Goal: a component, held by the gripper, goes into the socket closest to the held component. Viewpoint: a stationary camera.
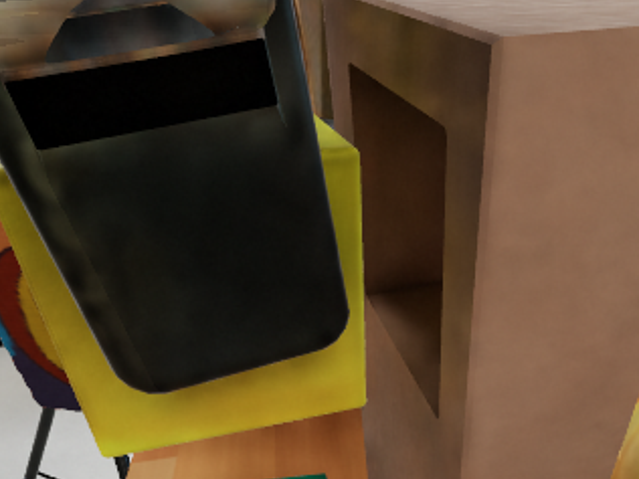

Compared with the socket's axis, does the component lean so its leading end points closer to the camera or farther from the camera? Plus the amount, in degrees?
3° farther
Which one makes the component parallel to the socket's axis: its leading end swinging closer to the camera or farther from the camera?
closer
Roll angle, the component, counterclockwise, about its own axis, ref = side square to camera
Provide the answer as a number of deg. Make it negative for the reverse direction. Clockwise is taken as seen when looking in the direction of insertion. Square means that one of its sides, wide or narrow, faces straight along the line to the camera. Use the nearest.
-22
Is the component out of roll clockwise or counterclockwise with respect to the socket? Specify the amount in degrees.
2° counterclockwise
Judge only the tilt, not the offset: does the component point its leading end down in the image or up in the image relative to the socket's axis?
down
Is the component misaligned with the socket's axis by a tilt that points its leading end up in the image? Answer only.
no
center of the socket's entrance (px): (392, 239)
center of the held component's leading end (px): (330, 247)
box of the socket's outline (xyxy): [348, 61, 447, 421]
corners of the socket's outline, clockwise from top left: (348, 61), (447, 128), (438, 421), (365, 294)
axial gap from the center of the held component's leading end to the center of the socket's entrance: 8.1 mm
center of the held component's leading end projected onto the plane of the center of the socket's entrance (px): (392, 237)
